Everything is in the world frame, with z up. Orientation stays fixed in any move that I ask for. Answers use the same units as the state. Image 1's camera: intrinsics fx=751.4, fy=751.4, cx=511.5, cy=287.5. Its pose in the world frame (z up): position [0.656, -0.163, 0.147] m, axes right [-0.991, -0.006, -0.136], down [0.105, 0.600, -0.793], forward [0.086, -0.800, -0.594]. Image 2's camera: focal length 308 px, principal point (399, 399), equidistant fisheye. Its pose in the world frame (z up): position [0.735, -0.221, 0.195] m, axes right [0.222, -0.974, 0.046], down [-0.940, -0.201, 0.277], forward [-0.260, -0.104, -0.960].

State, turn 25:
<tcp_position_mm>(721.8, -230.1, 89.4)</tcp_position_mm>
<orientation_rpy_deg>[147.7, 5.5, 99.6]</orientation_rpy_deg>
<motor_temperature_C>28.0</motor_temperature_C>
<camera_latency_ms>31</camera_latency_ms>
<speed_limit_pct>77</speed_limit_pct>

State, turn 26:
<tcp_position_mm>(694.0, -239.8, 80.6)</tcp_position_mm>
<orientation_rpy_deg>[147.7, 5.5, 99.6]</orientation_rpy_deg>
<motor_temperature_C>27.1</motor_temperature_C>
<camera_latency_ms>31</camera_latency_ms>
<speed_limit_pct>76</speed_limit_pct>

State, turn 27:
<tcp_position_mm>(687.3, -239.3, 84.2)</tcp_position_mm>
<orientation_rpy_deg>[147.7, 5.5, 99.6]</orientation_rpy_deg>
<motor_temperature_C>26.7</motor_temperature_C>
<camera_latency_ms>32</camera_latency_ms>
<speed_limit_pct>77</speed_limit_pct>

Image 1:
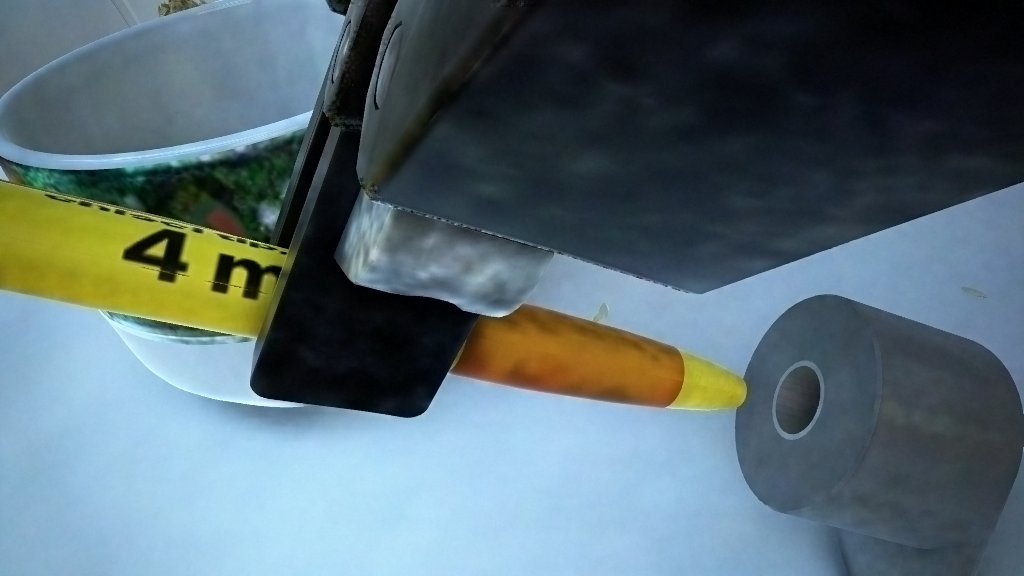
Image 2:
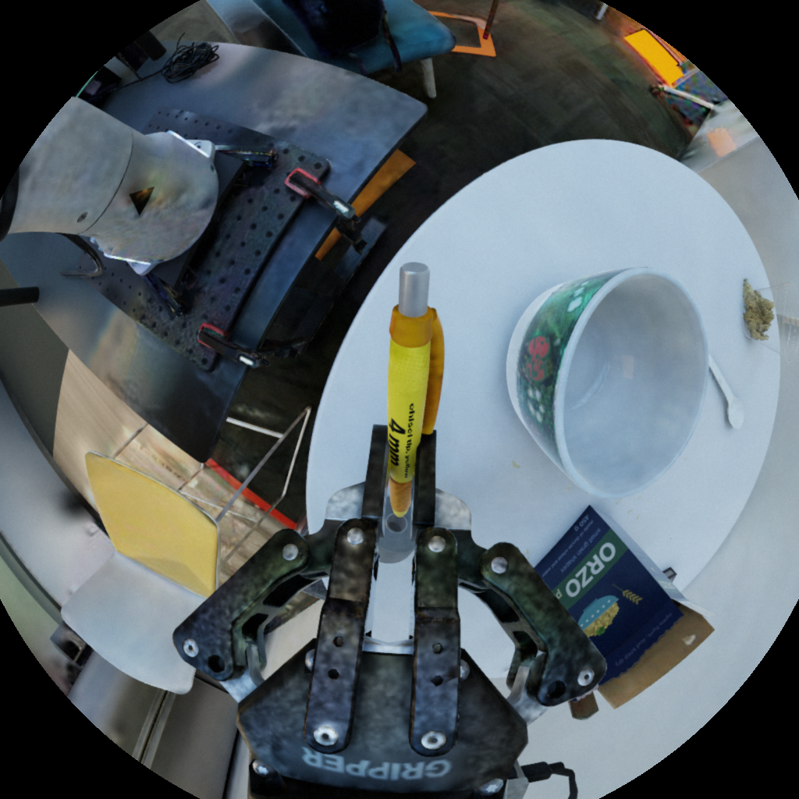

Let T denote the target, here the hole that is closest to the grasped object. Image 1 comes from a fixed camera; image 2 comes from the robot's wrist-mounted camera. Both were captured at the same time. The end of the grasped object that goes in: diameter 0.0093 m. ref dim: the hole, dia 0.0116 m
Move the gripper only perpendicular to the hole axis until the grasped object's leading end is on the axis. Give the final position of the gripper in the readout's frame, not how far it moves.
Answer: (686.5, -239.7, 85.7)
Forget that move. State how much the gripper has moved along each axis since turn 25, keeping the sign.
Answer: (-34.5, -9.2, -5.2)
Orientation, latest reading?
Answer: [147.7, 5.5, 99.6]
